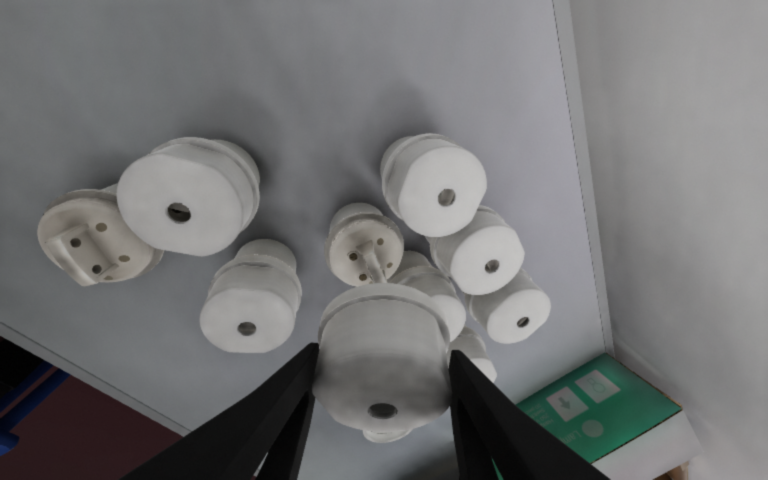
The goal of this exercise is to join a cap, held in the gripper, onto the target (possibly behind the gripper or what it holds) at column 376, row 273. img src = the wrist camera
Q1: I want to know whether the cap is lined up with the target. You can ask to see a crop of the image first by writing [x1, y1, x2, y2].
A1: [270, 220, 530, 480]
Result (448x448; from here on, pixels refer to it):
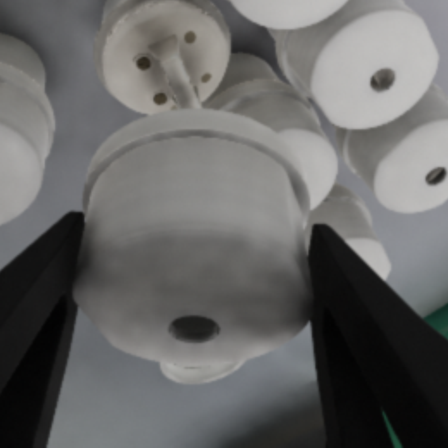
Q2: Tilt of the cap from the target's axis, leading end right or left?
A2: right
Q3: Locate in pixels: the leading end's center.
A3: (196, 190)
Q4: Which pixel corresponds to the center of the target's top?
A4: (183, 93)
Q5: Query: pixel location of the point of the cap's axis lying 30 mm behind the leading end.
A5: (194, 323)
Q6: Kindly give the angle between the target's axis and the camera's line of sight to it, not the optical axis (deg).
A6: 34 degrees
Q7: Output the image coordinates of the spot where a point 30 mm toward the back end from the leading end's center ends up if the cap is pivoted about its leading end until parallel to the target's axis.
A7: (229, 309)
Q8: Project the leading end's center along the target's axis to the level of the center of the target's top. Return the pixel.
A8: (169, 94)
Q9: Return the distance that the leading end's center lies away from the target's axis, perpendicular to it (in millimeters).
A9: 4 mm
